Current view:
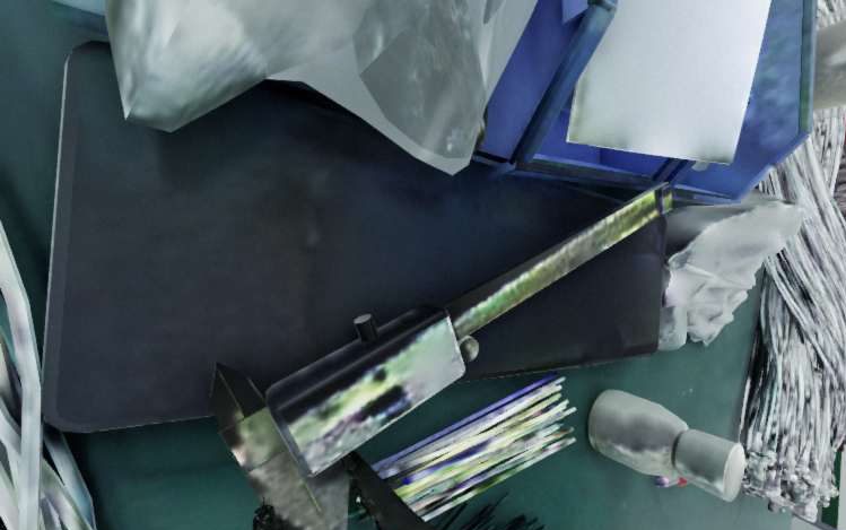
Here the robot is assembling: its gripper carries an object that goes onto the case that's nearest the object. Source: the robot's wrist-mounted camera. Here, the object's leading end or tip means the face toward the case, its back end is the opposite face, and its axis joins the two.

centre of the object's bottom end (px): [525, 282]
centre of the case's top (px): [509, 272]
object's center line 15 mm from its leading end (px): [552, 288]
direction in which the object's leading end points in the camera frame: [-0.52, -0.13, 0.85]
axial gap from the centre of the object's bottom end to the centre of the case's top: 11.0 mm
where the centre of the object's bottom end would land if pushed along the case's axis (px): [507, 281]

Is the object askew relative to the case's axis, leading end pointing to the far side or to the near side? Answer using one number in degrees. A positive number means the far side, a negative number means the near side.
1

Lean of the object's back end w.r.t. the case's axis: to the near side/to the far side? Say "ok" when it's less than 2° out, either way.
ok

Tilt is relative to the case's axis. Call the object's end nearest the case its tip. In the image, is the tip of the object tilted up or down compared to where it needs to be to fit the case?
up

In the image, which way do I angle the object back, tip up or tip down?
Tip down
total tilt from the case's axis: 5°
